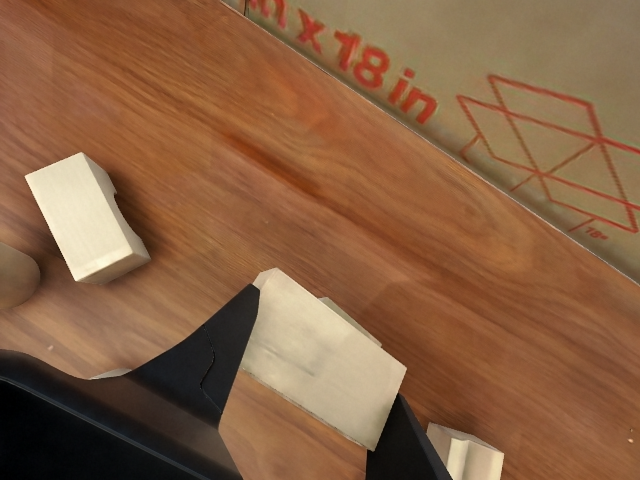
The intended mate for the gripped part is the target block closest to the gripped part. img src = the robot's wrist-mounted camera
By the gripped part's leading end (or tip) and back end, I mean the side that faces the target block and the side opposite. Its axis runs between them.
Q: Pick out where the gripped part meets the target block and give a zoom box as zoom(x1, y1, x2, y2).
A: zoom(210, 220, 470, 480)
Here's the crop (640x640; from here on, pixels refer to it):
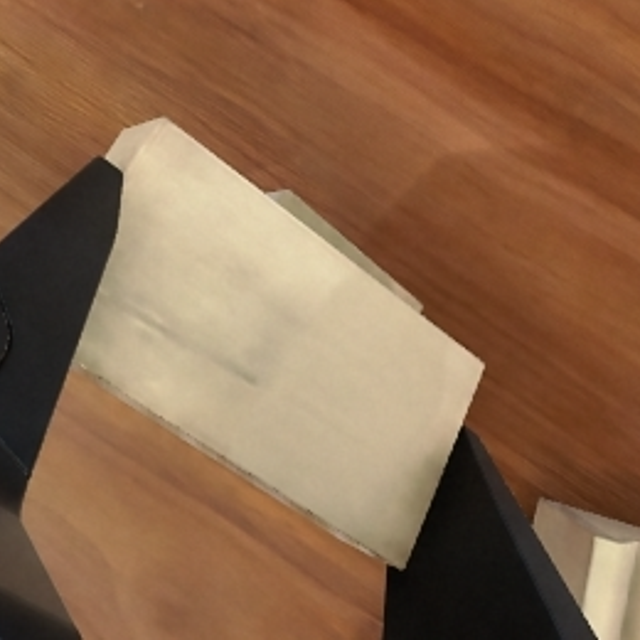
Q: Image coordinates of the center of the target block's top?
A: [298, 320]
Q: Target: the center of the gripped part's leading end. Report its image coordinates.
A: [235, 338]
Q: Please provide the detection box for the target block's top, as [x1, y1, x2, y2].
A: [163, 185, 427, 462]
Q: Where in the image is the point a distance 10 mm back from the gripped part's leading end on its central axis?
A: [270, 346]
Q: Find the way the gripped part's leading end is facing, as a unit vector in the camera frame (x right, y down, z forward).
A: [-0.49, 0.18, 0.85]
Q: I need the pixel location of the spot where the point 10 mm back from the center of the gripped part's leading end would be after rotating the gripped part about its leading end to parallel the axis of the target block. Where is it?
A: [242, 349]
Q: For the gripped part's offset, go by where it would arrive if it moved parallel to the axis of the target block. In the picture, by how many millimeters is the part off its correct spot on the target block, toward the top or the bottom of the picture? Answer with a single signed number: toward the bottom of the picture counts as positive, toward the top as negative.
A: +0.7 mm
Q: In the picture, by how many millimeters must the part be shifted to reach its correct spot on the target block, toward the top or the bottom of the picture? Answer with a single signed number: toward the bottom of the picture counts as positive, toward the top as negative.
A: -0.7 mm
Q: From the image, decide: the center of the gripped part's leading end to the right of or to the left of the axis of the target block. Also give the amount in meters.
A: 0.0114 m left
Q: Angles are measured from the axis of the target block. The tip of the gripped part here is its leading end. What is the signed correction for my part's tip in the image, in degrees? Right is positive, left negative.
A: 22°
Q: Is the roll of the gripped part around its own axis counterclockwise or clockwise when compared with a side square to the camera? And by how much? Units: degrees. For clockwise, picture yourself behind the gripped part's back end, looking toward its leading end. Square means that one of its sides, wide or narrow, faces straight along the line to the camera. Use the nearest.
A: 19 degrees clockwise
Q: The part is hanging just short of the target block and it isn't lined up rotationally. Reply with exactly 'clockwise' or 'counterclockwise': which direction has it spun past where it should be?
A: counterclockwise
